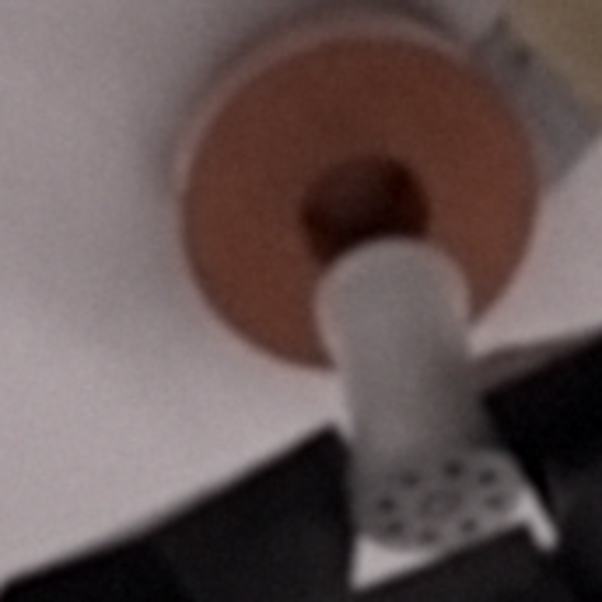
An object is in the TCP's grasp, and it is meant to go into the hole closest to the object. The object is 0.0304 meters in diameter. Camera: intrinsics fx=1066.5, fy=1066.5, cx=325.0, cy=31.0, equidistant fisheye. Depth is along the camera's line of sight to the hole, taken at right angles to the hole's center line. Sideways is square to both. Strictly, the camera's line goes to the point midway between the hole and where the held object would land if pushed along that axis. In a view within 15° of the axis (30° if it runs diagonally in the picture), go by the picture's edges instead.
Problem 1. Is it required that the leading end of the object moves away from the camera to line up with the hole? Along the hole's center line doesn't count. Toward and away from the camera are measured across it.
no
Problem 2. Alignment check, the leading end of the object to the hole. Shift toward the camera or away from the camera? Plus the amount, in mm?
toward, 1.6 mm
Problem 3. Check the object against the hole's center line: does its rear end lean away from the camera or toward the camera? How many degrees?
away, 12 degrees
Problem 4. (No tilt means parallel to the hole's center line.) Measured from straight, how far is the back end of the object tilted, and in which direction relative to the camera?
12°, away from the camera
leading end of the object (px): [389, 295]
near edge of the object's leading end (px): [362, 244]
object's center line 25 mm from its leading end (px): [410, 380]
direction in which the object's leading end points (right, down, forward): [-0.11, -0.45, 0.89]
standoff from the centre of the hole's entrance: 35.3 mm
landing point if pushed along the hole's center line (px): [358, 227]
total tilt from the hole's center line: 14 degrees
